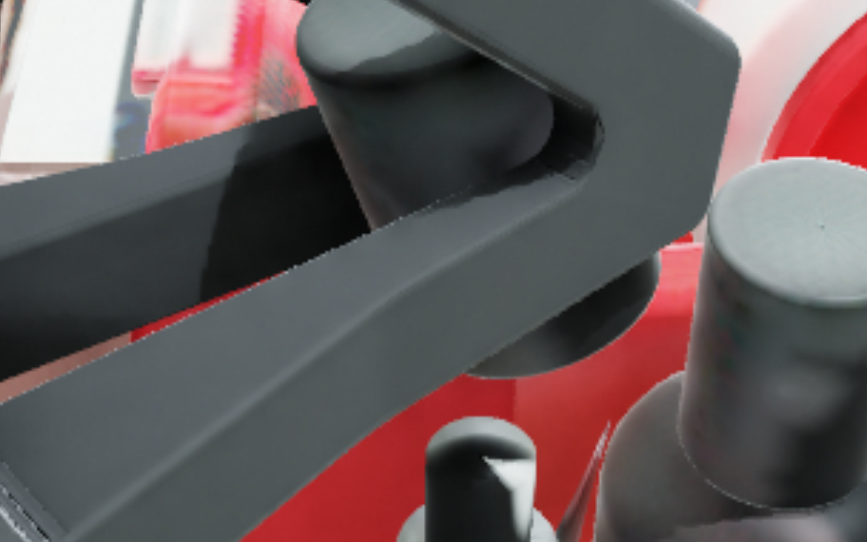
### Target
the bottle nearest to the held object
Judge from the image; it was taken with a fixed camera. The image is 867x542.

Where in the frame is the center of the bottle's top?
(481, 456)

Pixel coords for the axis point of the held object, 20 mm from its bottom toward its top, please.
(464, 91)

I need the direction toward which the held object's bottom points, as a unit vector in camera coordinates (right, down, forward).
[0.23, 0.72, 0.65]

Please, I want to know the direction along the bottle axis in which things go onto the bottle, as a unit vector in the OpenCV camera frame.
[-0.09, 0.70, 0.71]

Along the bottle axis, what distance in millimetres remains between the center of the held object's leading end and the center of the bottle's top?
10 mm

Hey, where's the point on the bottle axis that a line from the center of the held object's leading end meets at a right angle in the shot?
(484, 373)

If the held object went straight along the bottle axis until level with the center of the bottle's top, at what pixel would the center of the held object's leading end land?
(534, 378)

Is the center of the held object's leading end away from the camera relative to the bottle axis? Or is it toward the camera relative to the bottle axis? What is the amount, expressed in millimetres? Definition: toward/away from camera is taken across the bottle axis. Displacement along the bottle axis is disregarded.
Away, 9 mm

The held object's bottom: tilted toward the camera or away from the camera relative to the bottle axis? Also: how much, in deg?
Toward, 4°

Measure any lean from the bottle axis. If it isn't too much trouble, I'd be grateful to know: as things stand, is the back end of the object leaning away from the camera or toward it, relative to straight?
Away
